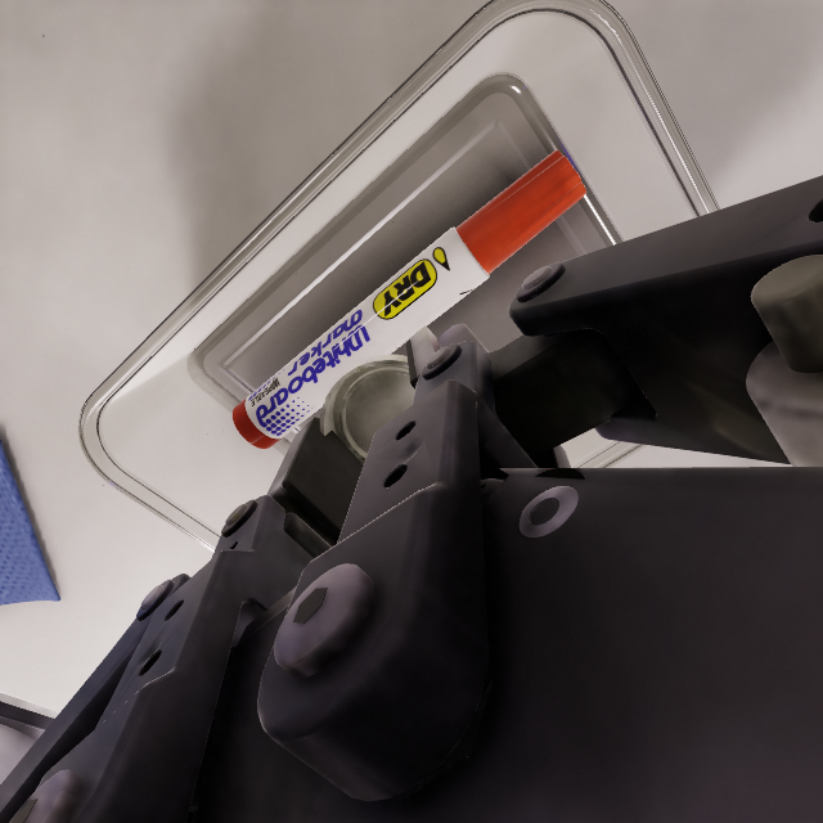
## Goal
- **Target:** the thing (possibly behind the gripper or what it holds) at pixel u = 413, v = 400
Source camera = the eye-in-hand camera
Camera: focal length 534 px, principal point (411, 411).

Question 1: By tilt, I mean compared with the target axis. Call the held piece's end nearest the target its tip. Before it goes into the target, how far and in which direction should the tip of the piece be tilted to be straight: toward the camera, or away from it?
16° toward the camera

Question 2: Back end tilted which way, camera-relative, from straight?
Toward the camera.

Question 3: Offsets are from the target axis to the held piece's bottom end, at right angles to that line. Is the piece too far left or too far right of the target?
left

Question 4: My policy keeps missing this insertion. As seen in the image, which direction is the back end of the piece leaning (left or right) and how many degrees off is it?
Left, 3 degrees

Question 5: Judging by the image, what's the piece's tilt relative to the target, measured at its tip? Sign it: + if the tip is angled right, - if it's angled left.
3°

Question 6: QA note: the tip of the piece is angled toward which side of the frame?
Right
